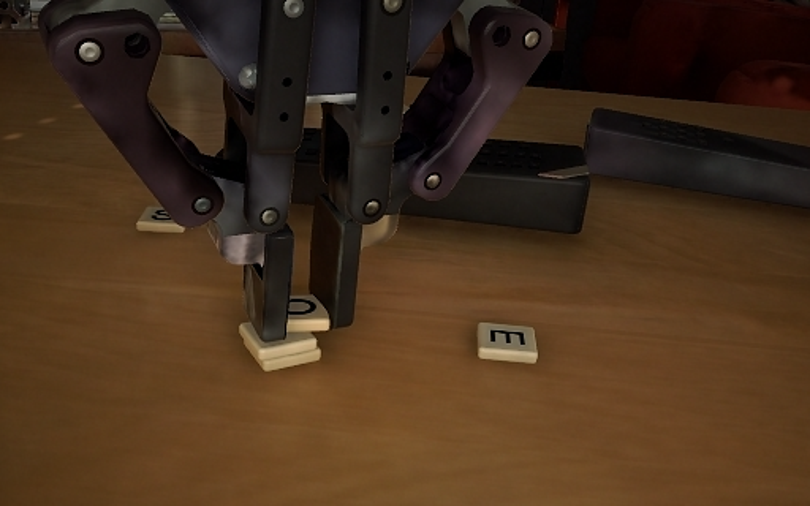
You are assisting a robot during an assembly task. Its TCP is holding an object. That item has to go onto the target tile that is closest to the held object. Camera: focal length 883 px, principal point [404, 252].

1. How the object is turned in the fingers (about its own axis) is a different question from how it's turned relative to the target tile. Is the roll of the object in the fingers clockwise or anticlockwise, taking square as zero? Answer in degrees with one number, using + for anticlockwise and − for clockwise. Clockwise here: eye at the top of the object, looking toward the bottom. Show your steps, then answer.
Across its bottom, its midline runs from [266, 319] to [327, 318]
Square in the fingers, that would run from [267, 323] to [325, 314]
So it's rolled about 16° clockwise
Final answer: -16

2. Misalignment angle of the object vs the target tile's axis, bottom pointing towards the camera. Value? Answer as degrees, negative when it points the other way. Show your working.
If it were straight, the object would be seen about 62° from end-on
It's seen about 63° from end-on
Its top leans 63 - 62 = 1° further from the camera, so its bottom points nearer to the camera
Final answer: 1

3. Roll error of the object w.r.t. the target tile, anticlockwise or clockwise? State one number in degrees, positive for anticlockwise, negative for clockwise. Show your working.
Across its bottom, its midline runs from [266, 319] to [327, 318]
Matched to the target tile, that would run from [268, 324] to [324, 313]
So it's rolled about 20° clockwise
Final answer: -20

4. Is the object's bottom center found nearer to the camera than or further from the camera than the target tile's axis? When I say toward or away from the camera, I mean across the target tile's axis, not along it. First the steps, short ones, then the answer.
Bottom at [297, 318], target tile at [277, 330]
Gap along the axis ≈ 1.9 mm
Pushed straight on, it lands at [296, 324]
Its miss has a component of 6.3 px further from the camera
Scale that way ≈ 1.57 px/mm
Offset = 6.3 / 1.57 = 4.0 mm
Final answer: further
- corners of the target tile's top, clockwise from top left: [237, 322], [294, 311], [319, 338], [259, 350]
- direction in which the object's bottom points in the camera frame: [-0.06, 0.92, 0.38]
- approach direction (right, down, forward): [-0.07, 0.91, 0.40]
